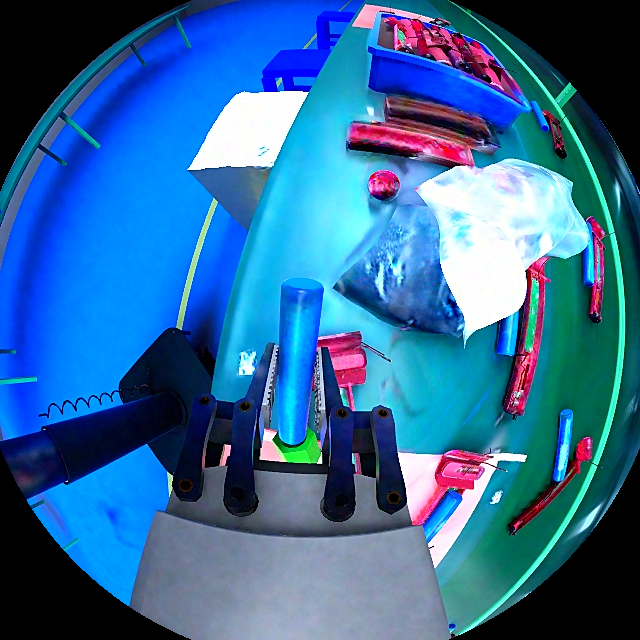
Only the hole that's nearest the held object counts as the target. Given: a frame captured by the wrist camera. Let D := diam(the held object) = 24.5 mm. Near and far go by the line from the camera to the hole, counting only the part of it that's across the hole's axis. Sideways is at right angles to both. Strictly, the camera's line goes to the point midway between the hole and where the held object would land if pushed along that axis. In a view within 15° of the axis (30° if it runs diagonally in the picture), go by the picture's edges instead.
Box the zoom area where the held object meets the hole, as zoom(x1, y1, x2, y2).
zoom(220, 340, 350, 470)
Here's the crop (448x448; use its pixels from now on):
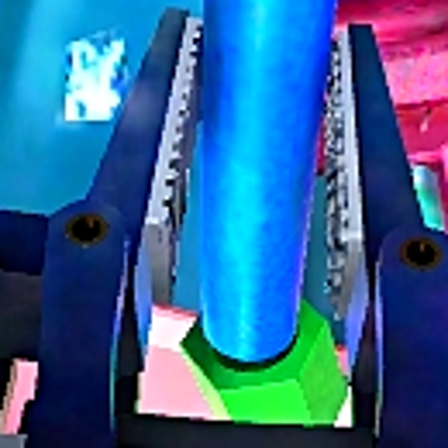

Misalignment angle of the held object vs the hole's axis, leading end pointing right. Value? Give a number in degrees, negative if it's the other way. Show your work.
Leading end at (249, 326)
50 mm back along its center line: (256, 201)
If it were straight, that would be at (203, 198)
The difference has a component of 48.7 px right
At about 4.43 px/mm, that's 48.7 / 4.43 = 11.0 mm
Its rear end leans asin(11.0 / 50) = 13° that way, so its leading end points left
So: -13

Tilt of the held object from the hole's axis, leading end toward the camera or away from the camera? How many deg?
Away, 6 deg

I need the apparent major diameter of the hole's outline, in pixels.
95 px

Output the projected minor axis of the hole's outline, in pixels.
73 px

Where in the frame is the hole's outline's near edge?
(265, 369)

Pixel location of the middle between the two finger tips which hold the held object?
(264, 73)

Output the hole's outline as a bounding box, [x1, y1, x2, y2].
[206, 297, 299, 372]

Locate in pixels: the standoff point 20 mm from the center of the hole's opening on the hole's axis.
(235, 288)

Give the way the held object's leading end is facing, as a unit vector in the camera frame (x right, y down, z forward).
[-0.11, 0.88, 0.46]

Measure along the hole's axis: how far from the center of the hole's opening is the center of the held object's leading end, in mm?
3.7 mm

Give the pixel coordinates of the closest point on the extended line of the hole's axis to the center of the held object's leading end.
(249, 325)

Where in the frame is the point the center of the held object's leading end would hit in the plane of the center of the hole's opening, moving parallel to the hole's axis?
(251, 334)
